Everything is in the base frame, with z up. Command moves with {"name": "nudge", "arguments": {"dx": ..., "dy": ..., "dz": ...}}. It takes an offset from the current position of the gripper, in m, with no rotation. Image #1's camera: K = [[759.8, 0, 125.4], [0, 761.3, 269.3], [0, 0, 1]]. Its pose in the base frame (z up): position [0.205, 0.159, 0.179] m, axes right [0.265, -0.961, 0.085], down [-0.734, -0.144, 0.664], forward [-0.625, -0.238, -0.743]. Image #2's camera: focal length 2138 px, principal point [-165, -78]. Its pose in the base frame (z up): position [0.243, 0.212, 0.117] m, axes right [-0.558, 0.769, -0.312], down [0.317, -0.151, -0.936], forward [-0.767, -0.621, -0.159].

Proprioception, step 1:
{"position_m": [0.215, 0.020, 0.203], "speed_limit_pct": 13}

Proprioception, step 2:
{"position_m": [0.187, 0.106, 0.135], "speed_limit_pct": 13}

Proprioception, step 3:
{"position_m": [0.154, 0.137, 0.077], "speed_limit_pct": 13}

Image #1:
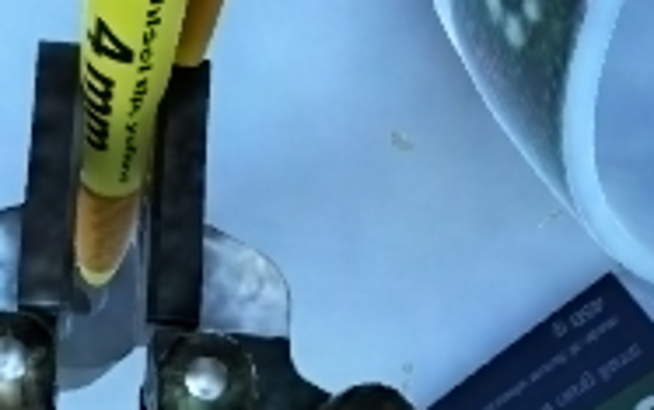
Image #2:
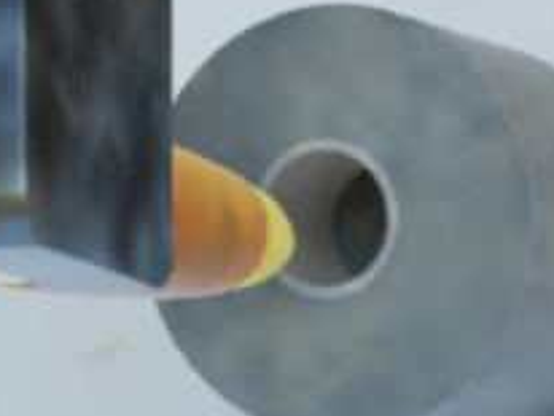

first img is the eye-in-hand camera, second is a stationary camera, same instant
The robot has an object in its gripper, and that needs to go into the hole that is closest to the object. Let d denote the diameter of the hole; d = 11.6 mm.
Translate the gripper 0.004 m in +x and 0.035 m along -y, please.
{"name": "nudge", "arguments": {"dx": 0.004, "dy": -0.035, "dz": 0.000}}

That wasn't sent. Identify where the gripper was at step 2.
[0.187, 0.106, 0.135]

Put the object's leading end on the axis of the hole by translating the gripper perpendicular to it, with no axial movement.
{"name": "nudge", "arguments": {"dx": -0.001, "dy": 0.003, "dz": 0.002}}
